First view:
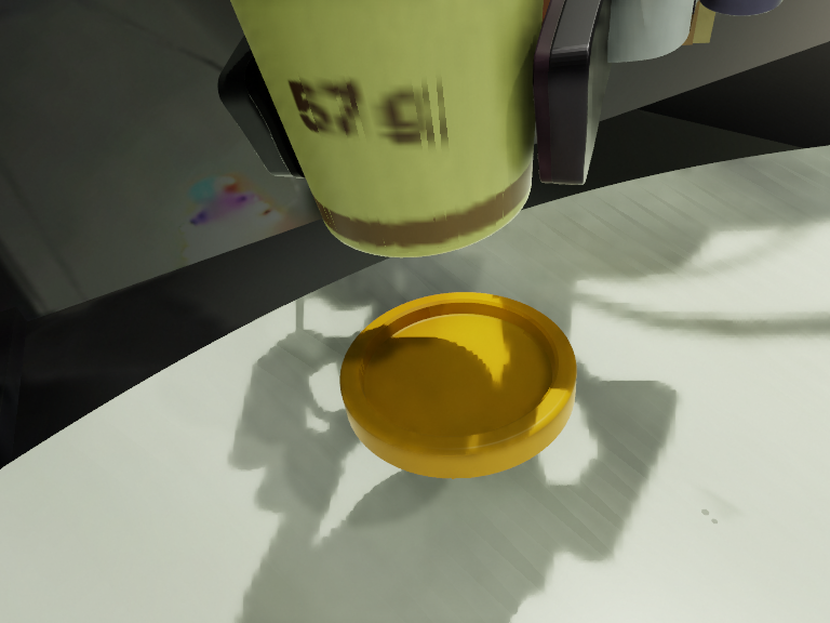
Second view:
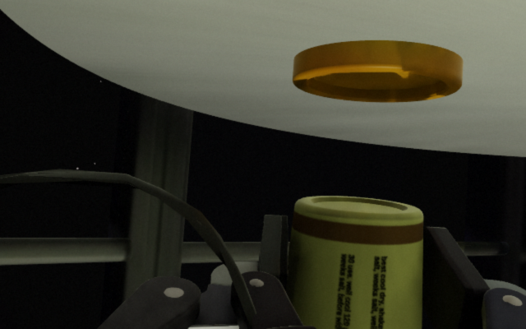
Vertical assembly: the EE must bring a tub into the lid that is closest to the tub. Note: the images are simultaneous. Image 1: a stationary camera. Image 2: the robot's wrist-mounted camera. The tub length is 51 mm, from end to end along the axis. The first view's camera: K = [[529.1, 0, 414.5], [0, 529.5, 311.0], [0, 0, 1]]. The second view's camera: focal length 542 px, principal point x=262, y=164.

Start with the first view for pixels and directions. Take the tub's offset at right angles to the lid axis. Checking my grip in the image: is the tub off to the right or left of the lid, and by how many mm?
Left, 2.0 mm
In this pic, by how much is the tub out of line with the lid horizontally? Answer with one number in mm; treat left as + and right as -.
+2.0 mm
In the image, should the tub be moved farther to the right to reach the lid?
Yes
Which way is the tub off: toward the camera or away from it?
Away from the camera, 4.1 mm.
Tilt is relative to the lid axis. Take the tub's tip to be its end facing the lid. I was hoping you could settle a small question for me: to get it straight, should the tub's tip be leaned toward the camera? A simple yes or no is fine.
Yes
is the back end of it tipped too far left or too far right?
left
